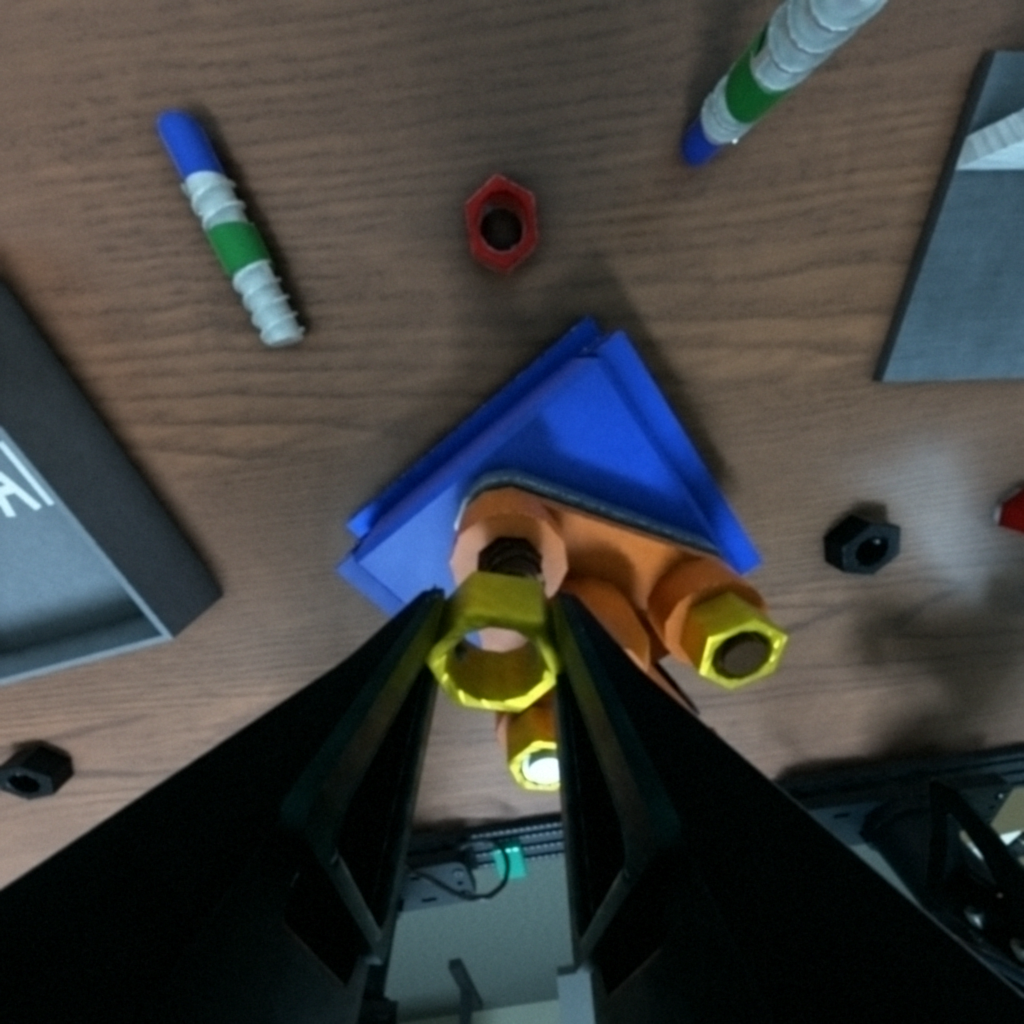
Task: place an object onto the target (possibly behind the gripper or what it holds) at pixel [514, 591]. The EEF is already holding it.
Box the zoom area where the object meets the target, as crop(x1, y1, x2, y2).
crop(400, 510, 600, 710)
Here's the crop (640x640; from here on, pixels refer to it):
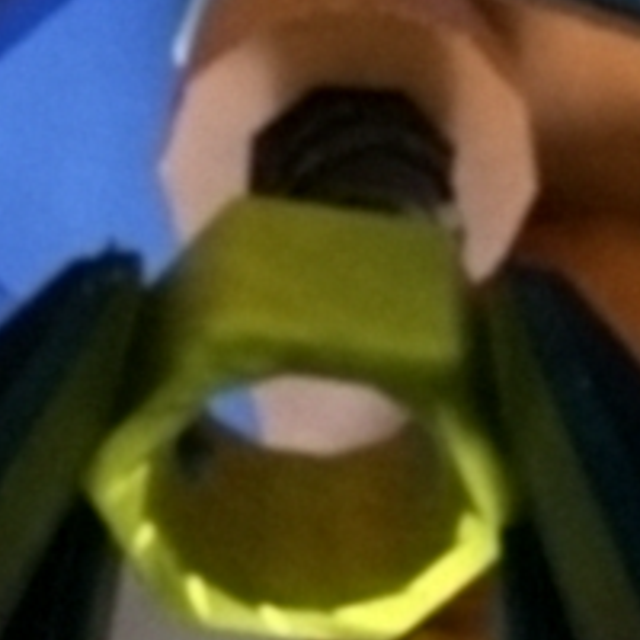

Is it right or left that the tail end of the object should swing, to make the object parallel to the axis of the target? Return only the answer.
right

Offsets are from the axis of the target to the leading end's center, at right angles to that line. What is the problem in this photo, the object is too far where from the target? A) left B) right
A

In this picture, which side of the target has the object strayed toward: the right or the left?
It has strayed toward the left.

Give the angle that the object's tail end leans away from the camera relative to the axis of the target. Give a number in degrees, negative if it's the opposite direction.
+3

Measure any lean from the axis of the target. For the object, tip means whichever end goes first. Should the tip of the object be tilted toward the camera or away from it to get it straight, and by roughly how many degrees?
Away from the camera, 3°

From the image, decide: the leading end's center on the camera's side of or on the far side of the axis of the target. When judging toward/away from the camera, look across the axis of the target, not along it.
camera's side

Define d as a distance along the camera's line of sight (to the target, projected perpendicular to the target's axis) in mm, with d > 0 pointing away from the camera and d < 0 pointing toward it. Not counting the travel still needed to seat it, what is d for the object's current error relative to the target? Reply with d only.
-3
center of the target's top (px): (367, 259)
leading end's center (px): (314, 349)
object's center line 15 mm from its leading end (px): (305, 491)
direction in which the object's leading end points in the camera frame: [0.01, -0.42, 0.91]
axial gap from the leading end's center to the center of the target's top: 16 mm
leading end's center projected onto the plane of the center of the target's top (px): (311, 239)
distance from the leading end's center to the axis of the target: 6 mm
